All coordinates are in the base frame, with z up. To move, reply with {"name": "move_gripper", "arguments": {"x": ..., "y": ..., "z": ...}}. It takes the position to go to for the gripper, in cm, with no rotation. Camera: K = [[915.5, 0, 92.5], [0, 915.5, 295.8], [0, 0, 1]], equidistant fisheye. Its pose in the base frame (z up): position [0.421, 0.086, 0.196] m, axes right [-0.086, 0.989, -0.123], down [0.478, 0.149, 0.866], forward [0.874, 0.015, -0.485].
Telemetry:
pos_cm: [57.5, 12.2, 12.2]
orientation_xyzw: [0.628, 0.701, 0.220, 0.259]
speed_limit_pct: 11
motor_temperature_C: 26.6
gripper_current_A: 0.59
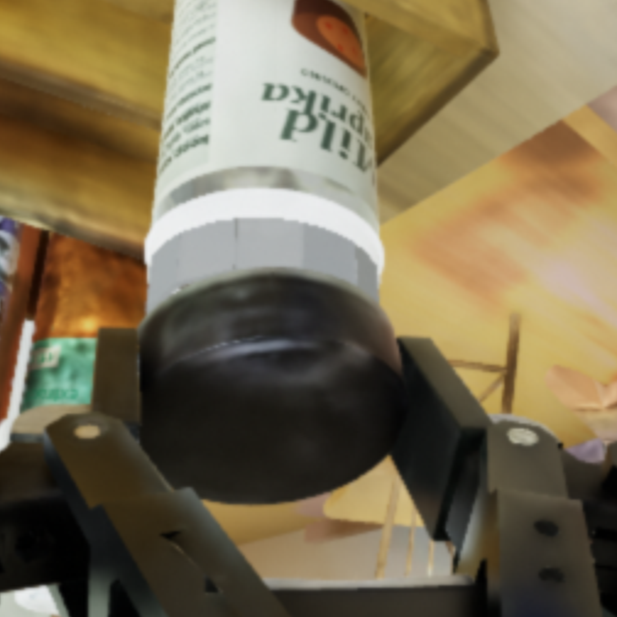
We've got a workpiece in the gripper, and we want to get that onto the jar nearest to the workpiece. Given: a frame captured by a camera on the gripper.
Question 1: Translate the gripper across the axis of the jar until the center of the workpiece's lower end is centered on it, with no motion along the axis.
{"name": "move_gripper", "arguments": {"x": 57.5, "y": 12.2, "z": 12.2}}
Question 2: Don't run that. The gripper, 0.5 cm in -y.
{"name": "move_gripper", "arguments": {"x": 57.5, "y": 11.7, "z": 12.2}}
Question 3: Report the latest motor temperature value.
26.6 C
